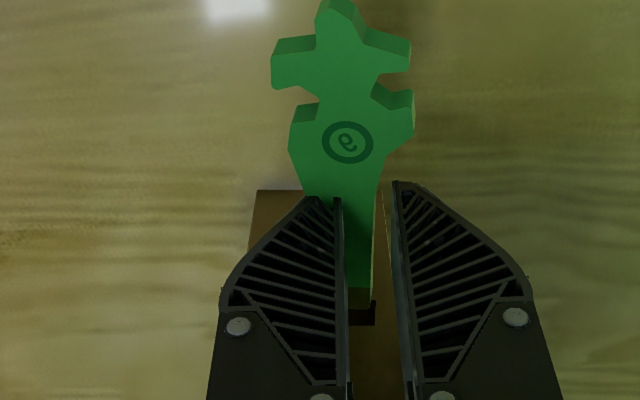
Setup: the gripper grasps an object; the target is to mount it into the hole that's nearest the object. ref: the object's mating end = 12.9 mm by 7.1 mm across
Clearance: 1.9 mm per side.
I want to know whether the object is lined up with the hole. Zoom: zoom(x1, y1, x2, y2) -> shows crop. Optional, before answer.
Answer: zoom(230, 110, 460, 340)
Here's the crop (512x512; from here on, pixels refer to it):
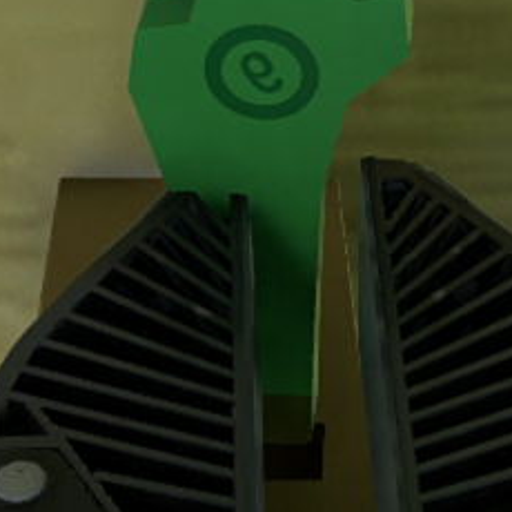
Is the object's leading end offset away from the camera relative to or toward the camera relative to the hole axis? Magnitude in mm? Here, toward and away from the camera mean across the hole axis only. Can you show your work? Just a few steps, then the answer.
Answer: Leading end at [257, 425], hole at [258, 450]
Gap along the axis ≈ 4.4 mm
Pushed straight in, it lands at [256, 454]
Its miss has a component of 3.5 px toward the camera
Scale that way ≈ 5.28 px/mm
Offset = 3.5 / 5.28 = 0.7 mm
So: Toward, 0.7 mm
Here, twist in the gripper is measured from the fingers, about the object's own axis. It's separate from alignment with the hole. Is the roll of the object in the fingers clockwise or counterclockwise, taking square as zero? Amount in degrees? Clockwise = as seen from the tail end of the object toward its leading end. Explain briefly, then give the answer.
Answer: Across its leading end, its midline runs from [206, 420] to [307, 429]
Square in the fingers, that would run from [206, 425] to [308, 424]
So it's rolled about 8° clockwise
So: Clockwise, 8°
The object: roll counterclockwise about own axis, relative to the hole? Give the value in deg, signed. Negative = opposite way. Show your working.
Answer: Across its leading end, its midline runs from [206, 420] to [307, 429]
Matched to the hole, that would run from [206, 425] to [308, 424]
So it's rolled about 8° clockwise
So: -8
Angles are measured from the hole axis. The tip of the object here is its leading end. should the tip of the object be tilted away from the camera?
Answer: no
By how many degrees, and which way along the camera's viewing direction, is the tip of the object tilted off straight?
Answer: 10° away from the camera
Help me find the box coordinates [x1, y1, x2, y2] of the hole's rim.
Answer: [188, 422, 329, 480]
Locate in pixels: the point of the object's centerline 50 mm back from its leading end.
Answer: [254, 83]
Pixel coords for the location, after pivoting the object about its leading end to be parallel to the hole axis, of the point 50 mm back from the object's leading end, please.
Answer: [264, 42]
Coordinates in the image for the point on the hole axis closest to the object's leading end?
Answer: [258, 421]
